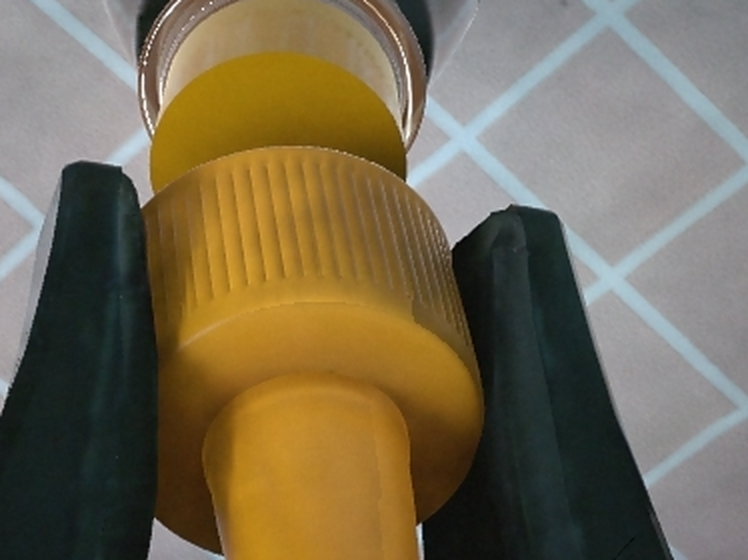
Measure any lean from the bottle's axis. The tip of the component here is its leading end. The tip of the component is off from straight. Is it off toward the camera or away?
toward
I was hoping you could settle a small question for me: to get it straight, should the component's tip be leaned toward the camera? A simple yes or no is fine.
No
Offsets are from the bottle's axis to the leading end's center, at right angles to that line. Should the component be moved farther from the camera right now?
No
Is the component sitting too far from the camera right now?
Yes
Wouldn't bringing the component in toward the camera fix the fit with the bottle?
Yes
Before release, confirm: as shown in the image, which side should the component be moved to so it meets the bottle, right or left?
Left
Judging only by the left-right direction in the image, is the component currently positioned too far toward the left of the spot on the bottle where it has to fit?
No
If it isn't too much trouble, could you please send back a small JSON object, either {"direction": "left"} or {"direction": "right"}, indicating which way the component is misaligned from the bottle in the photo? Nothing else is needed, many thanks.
{"direction": "right"}
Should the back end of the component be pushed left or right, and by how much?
Left, 7°
